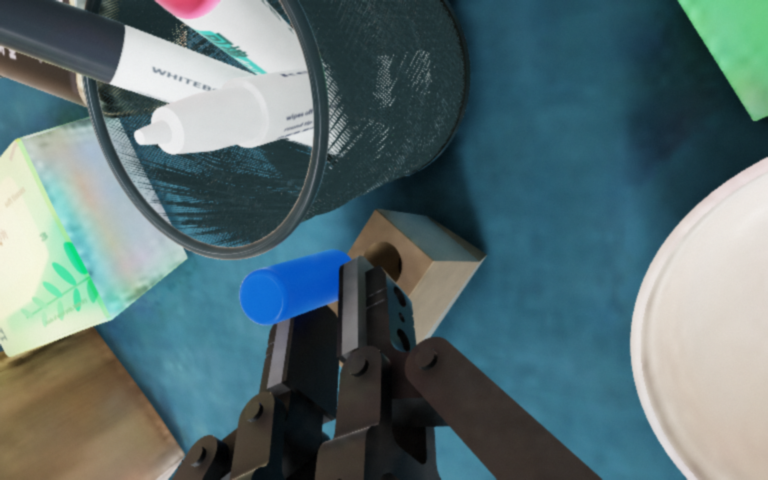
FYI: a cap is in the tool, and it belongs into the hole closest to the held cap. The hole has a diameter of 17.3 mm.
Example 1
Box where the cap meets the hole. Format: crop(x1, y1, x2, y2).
crop(150, 110, 490, 450)
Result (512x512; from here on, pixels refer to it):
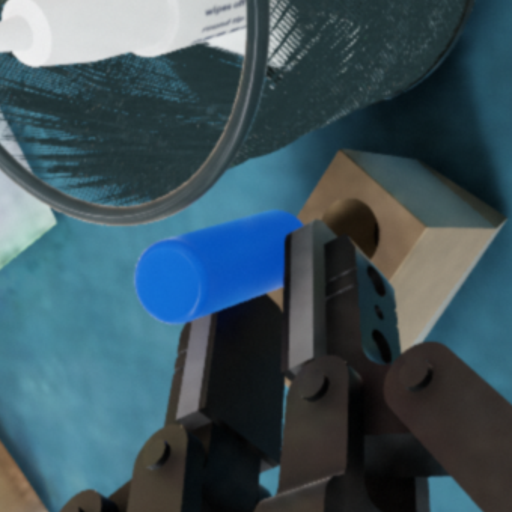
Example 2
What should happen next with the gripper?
Tilt the cap's tail end 7° toward the top of the picture and 13° away from the viewer, pivoting on its leading end. Move the cap 2.9 mm toward the top of the picture and 0.5 mm toward the viewer. Then slide it straight in.
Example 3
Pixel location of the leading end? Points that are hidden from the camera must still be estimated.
(276, 248)
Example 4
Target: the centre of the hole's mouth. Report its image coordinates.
(348, 234)
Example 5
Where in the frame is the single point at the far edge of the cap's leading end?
(242, 249)
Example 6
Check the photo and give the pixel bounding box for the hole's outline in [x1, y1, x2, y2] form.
[318, 197, 379, 270]
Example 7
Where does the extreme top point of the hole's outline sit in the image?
(348, 197)
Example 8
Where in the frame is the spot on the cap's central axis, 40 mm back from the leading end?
(174, 281)
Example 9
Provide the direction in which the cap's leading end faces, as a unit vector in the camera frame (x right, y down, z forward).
[0.35, -0.08, 0.93]
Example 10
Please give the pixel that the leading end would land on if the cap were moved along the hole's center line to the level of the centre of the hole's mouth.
(346, 246)
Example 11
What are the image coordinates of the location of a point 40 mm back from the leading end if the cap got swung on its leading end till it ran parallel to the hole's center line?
(131, 251)
